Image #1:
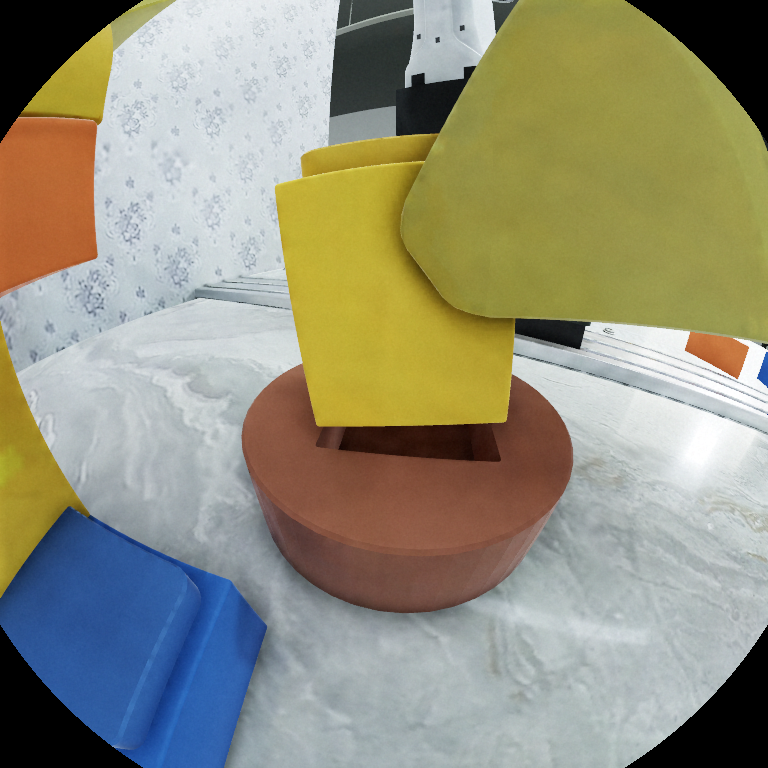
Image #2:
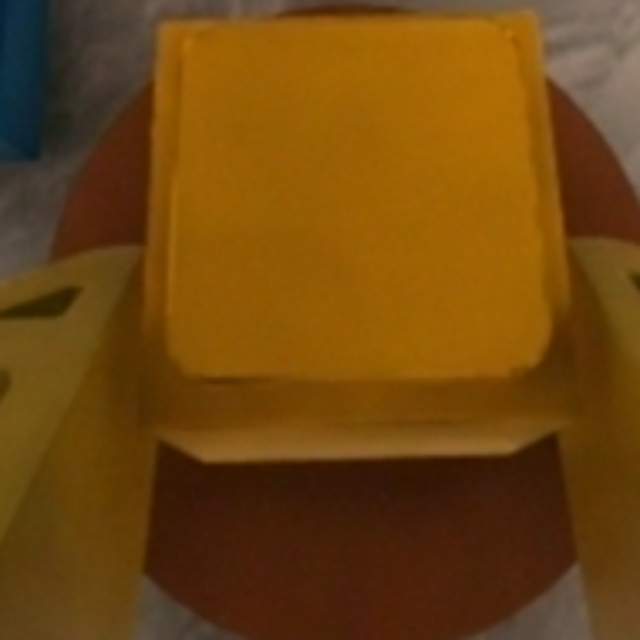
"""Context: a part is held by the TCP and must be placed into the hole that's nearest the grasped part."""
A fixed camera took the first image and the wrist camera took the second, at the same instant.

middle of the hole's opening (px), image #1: (411, 405)
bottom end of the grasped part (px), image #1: (412, 382)
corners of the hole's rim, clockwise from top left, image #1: (350, 367), (475, 377), (501, 462), (314, 446)
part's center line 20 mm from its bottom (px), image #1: (406, 283)
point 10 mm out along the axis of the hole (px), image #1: (415, 362)
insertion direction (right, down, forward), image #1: [-0.03, 0.88, 0.47]
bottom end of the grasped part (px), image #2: (352, 296)
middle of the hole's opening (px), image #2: (351, 301)
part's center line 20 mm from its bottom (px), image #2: (353, 255)
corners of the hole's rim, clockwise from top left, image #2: (207, 161), (485, 150), (509, 454), (205, 464)
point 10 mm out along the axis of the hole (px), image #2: (350, 296)
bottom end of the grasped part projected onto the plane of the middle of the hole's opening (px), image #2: (353, 299)
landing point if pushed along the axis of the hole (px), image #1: (410, 405)
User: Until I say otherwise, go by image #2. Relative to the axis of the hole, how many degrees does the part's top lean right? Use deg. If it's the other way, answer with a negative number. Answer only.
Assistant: +1
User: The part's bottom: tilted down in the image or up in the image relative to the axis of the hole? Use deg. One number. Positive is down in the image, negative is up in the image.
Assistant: +7
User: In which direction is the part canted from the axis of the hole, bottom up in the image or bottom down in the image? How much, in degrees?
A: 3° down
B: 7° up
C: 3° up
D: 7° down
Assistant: D
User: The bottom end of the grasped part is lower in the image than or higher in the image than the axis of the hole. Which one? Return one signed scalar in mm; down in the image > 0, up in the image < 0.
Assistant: 0
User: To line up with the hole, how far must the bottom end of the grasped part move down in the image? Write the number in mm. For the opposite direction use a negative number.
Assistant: 0
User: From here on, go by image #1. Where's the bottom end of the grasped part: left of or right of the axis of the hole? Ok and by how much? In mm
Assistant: 0 mm
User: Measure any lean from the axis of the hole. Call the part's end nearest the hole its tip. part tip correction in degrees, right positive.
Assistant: -7
